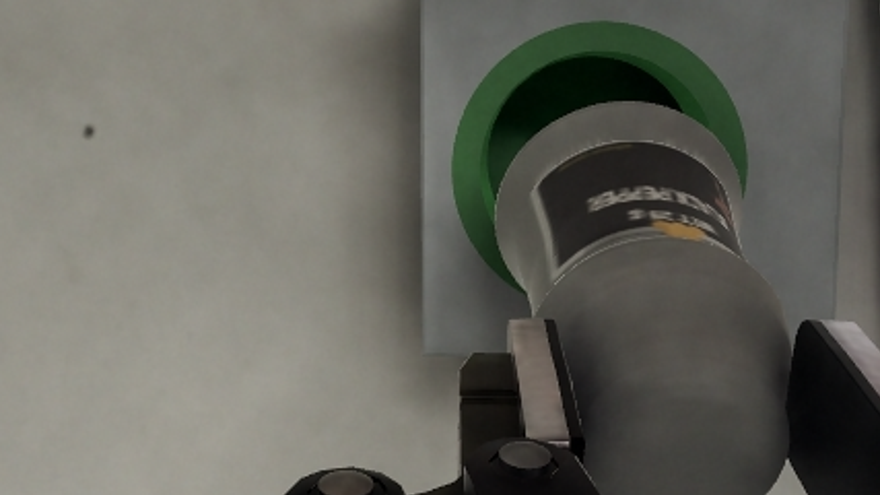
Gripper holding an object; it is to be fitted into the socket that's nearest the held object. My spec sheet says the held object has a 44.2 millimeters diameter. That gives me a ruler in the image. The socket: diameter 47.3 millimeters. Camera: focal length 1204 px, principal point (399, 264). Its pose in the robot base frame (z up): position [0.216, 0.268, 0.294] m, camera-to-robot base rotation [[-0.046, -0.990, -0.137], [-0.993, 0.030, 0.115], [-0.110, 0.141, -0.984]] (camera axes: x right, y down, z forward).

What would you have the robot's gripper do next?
Tilt the object's rear end 4° left and 22° up in the image, pivoting on its leading end. Shift the object 2.3 mm left and 6.1 mm up in the image. Then push it straight in.
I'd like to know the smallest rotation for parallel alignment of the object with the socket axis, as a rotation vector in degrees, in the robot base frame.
[-3, 22, 0]
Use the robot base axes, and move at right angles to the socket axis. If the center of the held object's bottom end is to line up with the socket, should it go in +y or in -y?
+y
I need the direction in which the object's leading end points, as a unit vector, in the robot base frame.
[0.38, 0.06, -0.92]
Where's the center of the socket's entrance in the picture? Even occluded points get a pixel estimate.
(597, 170)
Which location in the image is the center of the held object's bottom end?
(616, 212)
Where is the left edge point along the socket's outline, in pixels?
(480, 169)
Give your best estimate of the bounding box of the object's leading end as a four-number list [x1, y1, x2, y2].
[494, 99, 739, 315]
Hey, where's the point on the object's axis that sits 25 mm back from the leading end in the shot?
(635, 283)
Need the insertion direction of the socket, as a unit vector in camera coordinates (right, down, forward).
[0.11, -0.14, 0.98]
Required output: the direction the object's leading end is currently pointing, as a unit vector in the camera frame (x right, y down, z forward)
[0.03, -0.50, 0.86]
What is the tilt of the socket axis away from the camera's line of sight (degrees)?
5°
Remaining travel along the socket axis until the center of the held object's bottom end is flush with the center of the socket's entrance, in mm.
Can't tell exactly from nearly end-on: roughly 17 to 43 mm. A side view would settle it.
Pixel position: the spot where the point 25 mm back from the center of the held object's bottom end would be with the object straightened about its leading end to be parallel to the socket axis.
(626, 227)
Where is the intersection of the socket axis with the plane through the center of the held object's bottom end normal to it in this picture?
(604, 178)
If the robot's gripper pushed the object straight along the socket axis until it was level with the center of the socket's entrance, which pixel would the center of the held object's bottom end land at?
(608, 200)
